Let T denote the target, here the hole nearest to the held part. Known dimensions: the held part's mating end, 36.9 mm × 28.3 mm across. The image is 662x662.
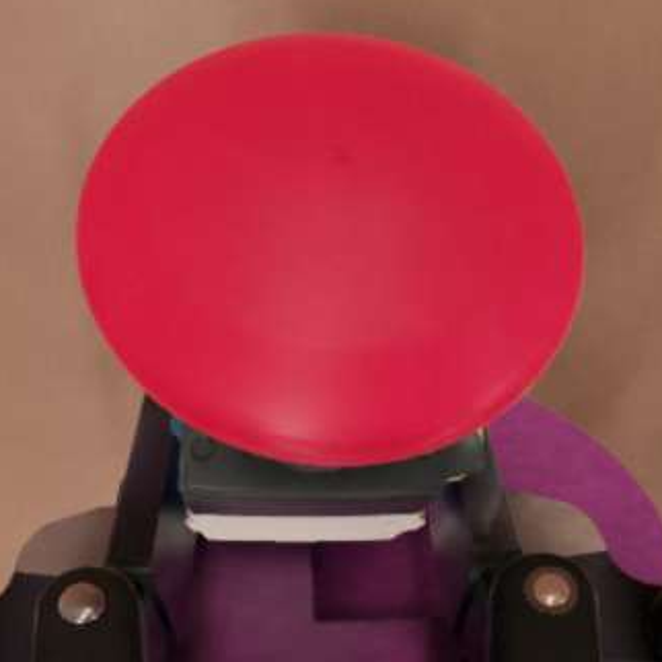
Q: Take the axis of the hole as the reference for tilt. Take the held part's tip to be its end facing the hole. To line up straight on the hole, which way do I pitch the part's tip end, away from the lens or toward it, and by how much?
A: Toward the lens, 27.7°

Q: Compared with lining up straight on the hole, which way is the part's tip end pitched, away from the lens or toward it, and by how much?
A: Away from the lens, 27.7°

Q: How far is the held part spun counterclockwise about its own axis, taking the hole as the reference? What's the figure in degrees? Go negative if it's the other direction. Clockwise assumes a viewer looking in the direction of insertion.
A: -0.1

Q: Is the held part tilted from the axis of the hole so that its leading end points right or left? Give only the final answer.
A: Left

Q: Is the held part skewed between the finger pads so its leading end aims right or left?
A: Left
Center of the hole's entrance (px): [420, 544]
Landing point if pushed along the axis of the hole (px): [297, 490]

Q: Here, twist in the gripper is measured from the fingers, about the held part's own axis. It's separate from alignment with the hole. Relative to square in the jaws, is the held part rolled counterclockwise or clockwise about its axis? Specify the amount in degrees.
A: Clockwise, 0.9 degrees

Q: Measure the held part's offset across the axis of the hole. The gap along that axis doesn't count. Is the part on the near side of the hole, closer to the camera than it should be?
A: No

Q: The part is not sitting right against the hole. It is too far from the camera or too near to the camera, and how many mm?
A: Too far from the camera, by 7.9 mm.
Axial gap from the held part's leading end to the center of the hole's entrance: 6.5 mm
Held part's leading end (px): [299, 467]
